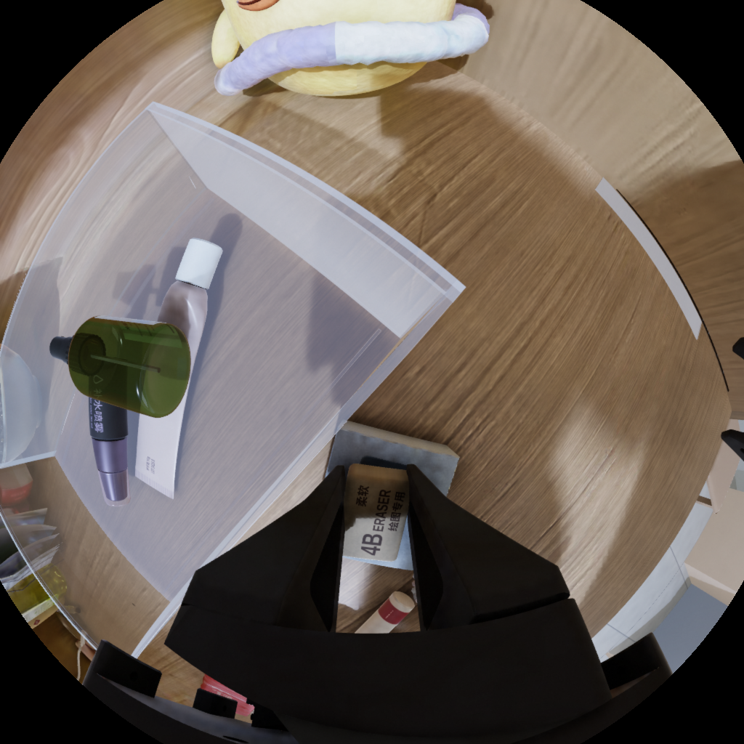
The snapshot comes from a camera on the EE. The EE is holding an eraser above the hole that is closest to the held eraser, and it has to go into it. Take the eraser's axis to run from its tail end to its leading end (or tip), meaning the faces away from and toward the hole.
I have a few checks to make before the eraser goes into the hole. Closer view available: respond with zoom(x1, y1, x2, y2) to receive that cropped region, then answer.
zoom(290, 410, 450, 570)
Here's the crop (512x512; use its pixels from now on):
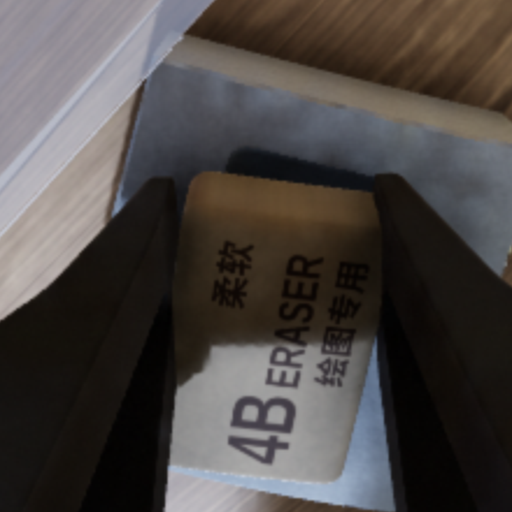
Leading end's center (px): (268, 309)
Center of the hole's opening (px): (289, 300)
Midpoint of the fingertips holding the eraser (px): (274, 213)
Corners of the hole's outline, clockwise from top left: (232, 142), (424, 187), (339, 436), (161, 397)
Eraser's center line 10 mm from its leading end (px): (267, 347)
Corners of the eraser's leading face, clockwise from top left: (193, 164), (387, 190), (334, 431), (159, 409)
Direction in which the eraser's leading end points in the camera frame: [0.01, -0.05, 1.00]
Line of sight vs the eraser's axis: 29 deg
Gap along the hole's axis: 2.7 mm
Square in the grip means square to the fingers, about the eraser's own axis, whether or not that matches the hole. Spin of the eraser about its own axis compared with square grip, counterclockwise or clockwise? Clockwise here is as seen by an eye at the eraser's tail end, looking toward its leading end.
Clockwise
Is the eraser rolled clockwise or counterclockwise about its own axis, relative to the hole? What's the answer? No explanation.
Counterclockwise
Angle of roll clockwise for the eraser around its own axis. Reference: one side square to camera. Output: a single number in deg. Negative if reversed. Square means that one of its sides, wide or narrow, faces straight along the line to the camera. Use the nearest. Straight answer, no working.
8
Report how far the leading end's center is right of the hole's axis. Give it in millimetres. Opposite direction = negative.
-2.8
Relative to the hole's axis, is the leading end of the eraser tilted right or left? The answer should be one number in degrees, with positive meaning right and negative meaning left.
1
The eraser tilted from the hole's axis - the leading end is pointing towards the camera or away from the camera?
Towards
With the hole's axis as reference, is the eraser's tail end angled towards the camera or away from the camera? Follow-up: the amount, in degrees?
Away, 4 deg
